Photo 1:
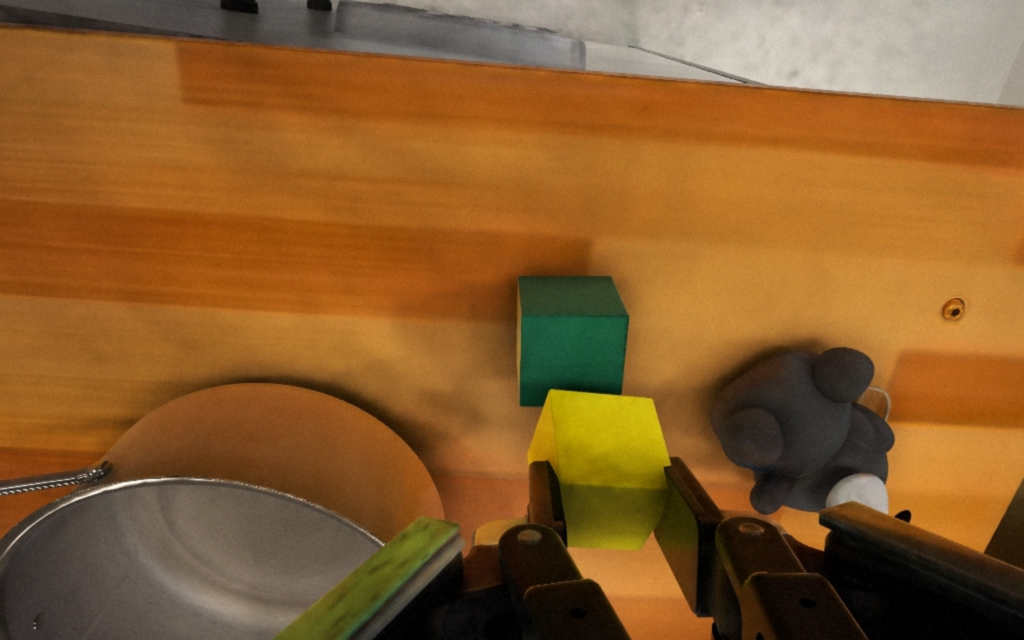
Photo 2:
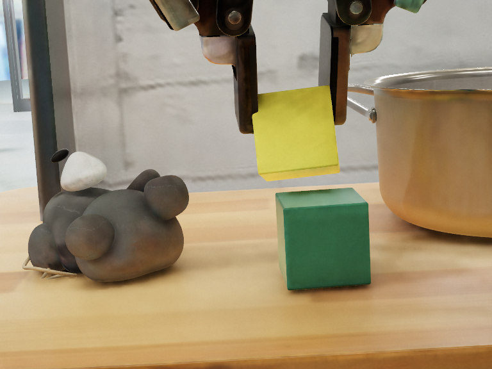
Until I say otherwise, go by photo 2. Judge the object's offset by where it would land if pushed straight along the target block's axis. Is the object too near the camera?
No
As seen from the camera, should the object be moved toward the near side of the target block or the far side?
near
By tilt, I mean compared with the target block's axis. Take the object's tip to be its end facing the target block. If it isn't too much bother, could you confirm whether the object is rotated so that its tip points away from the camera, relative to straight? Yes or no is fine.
No
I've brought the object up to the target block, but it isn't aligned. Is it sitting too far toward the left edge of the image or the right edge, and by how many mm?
The left edge, 7 mm
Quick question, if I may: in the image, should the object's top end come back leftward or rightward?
It should come back 3.8° rightward.
